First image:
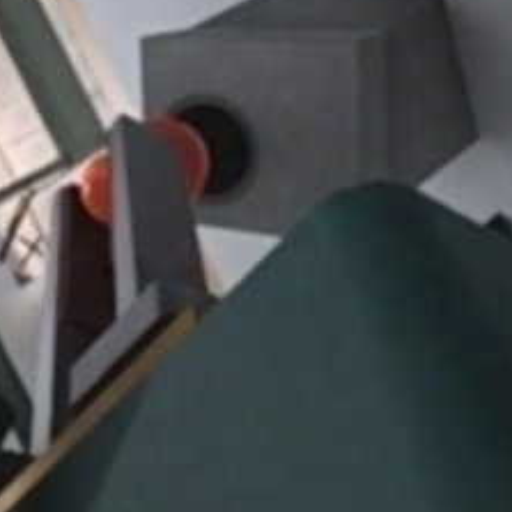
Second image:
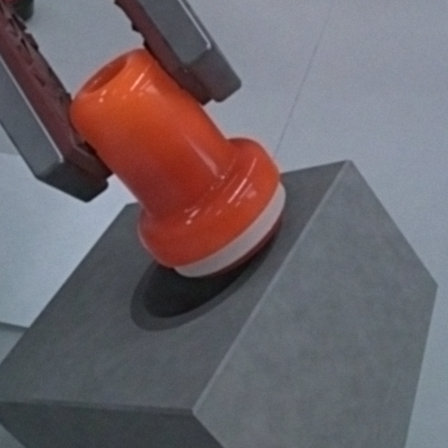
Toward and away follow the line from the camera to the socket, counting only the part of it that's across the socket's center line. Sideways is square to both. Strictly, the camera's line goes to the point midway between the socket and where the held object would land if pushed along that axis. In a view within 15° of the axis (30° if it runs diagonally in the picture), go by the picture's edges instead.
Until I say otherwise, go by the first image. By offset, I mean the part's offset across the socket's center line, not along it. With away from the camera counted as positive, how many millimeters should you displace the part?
-8.9 mm
